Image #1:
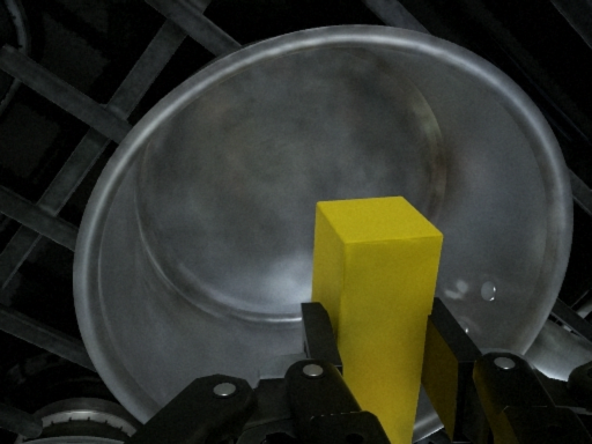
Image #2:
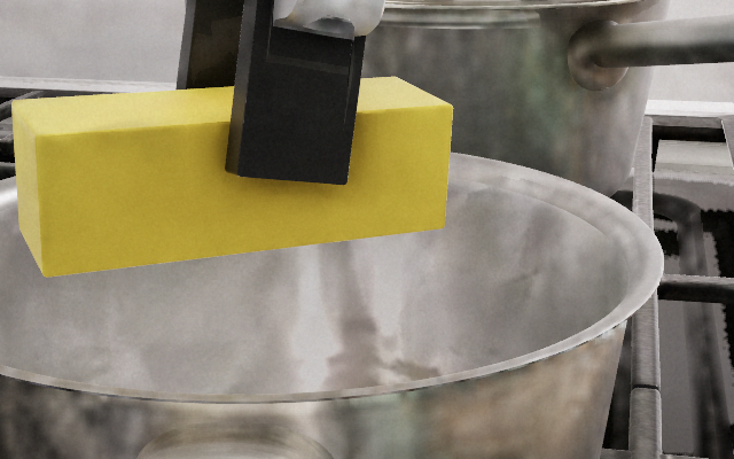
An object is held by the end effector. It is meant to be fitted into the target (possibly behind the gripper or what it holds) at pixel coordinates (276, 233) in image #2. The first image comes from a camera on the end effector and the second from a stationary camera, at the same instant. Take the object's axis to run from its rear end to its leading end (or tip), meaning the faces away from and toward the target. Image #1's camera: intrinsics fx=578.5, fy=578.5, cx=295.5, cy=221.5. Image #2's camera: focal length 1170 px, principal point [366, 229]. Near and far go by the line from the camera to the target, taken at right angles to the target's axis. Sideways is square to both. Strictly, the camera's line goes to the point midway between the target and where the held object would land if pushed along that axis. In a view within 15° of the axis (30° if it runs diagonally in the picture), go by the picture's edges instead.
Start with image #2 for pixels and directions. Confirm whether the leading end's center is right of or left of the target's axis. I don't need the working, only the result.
left

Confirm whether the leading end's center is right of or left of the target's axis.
left

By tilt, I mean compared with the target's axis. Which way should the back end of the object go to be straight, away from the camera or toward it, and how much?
Away from the camera, 3 degrees.

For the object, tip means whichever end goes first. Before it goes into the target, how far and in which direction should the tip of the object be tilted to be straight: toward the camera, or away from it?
3° toward the camera

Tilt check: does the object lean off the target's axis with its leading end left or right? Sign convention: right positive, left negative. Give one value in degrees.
-2

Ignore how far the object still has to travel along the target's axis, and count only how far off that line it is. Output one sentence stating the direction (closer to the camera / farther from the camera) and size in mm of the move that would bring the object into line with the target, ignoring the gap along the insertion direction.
Move it 5 mm farther from the camera.

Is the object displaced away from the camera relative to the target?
No
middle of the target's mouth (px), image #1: [341, 288]
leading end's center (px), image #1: [349, 317]
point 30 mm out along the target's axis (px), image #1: [370, 349]
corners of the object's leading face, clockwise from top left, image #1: [315, 200], [402, 195], [377, 410], [304, 422]
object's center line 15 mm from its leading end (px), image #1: [366, 346]
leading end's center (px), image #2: [237, 229]
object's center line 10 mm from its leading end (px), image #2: [237, 182]
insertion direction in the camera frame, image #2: [0.00, 0.95, 0.31]
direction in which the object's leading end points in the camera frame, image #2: [-0.04, 0.94, 0.35]
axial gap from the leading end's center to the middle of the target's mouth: 3 mm
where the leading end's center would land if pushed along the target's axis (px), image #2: [237, 242]
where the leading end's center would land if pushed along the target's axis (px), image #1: [347, 312]
